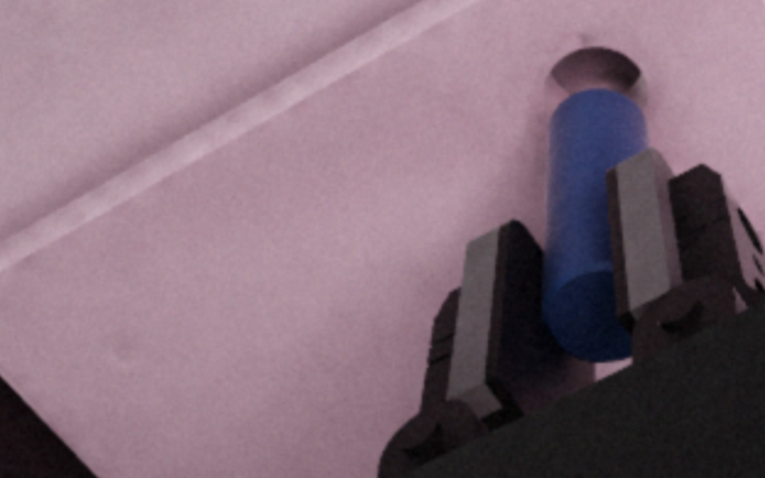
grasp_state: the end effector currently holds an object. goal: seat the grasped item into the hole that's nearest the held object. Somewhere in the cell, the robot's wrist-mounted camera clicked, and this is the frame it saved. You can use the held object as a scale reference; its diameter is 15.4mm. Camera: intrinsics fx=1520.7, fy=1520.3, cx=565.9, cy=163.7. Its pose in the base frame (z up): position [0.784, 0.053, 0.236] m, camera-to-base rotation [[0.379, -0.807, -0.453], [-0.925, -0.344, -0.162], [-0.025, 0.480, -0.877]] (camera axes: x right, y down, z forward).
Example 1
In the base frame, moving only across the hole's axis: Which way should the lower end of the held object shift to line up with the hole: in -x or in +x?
+x

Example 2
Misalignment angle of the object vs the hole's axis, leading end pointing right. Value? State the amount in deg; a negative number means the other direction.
-1

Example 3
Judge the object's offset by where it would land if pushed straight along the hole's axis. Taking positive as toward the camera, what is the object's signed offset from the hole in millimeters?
-1.8 mm

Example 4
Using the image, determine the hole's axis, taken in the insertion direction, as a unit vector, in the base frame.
[0.00, 0.00, -1.00]

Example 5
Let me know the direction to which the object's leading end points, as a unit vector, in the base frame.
[0.00, 0.03, -1.00]

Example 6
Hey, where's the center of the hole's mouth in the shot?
(595, 95)

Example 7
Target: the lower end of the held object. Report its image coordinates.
(597, 131)

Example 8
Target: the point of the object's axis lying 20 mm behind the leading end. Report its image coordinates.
(599, 198)

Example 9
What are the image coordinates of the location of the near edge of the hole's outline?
(596, 48)

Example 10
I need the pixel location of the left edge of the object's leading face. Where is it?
(547, 131)

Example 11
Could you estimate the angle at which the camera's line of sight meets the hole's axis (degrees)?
26

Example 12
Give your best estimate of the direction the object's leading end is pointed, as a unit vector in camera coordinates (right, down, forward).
[0.00, -0.49, 0.87]

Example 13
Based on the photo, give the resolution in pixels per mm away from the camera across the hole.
5.7

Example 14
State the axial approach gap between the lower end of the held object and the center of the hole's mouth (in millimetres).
8.8

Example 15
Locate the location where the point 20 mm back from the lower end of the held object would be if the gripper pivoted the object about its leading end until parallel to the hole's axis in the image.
(596, 196)

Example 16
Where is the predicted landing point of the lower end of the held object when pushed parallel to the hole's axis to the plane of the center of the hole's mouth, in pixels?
(597, 105)

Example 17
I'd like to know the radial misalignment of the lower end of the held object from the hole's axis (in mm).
1.8
